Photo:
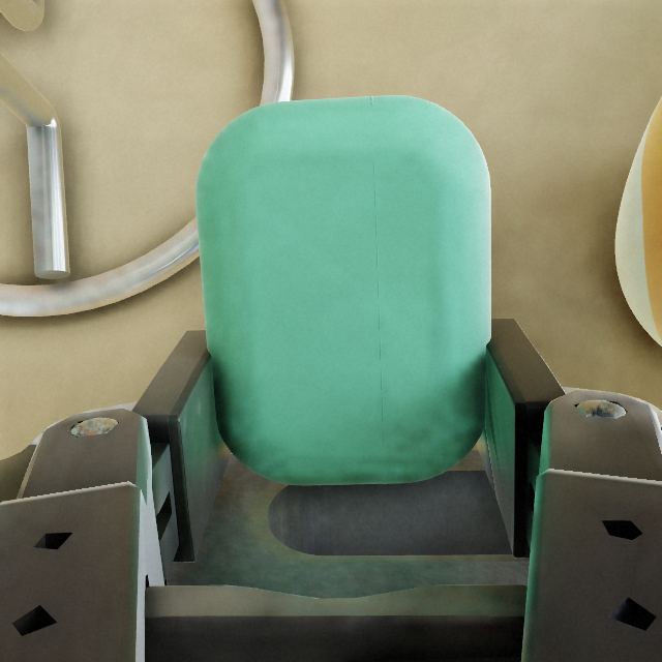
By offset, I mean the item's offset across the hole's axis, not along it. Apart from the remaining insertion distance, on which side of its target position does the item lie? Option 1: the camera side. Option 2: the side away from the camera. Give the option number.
2
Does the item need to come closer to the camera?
Yes.
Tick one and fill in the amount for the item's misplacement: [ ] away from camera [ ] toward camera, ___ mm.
Away from camera, 3.5 mm
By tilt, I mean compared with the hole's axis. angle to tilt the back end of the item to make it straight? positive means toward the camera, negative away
+6°
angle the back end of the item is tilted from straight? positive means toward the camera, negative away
-6°
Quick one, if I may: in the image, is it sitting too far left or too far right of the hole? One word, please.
left
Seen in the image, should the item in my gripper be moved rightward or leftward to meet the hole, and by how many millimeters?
Rightward, 10.1 mm
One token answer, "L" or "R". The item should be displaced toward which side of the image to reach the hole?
R
